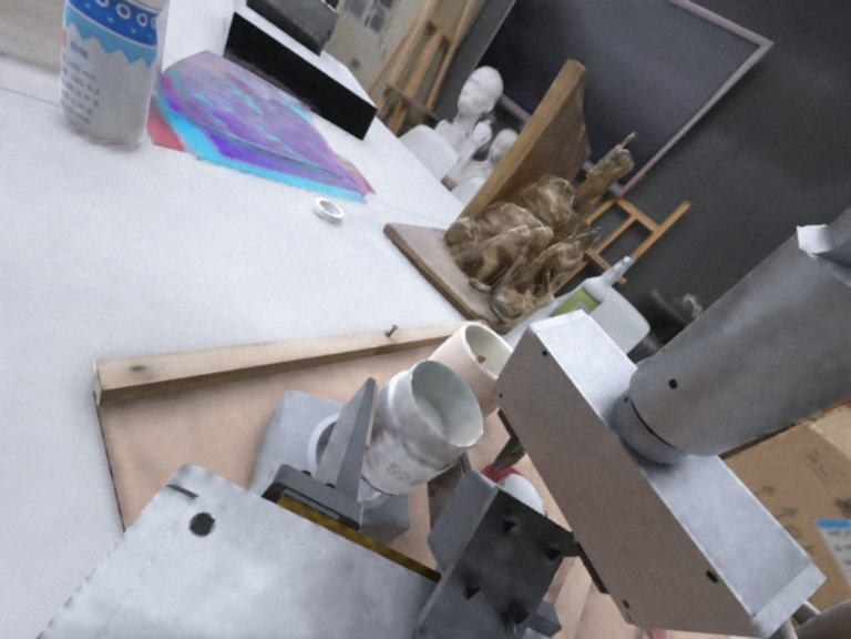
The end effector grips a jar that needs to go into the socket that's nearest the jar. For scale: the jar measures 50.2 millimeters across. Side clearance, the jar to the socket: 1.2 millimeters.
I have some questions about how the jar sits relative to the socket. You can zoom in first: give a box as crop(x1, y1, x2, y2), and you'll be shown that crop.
crop(240, 320, 500, 580)
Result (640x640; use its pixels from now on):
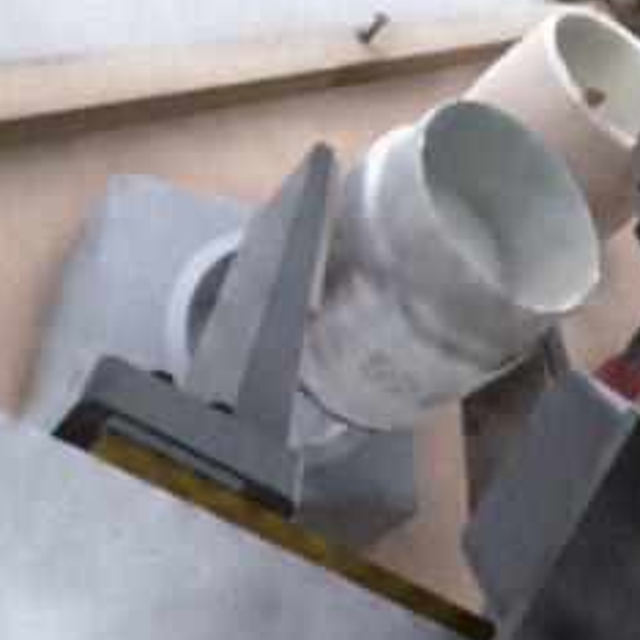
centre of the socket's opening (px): [286, 336]
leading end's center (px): [362, 312]
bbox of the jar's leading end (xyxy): [259, 208, 452, 435]
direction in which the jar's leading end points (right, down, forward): [-0.62, 0.61, 0.49]
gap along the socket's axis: 38.6 mm
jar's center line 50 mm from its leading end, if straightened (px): [497, 185]
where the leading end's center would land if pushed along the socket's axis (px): [280, 389]

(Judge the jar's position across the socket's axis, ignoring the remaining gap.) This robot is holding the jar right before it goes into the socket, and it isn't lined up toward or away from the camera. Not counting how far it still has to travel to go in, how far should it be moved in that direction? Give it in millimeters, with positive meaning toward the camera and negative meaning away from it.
-10.8 mm

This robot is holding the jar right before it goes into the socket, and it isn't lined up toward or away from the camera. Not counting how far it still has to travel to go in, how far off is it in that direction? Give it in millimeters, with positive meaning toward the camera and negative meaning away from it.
+10.8 mm

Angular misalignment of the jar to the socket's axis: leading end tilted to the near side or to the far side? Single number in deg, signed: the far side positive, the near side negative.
-1

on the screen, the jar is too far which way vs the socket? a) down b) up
a

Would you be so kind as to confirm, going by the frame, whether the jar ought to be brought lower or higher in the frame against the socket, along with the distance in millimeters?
Higher, 8.3 mm
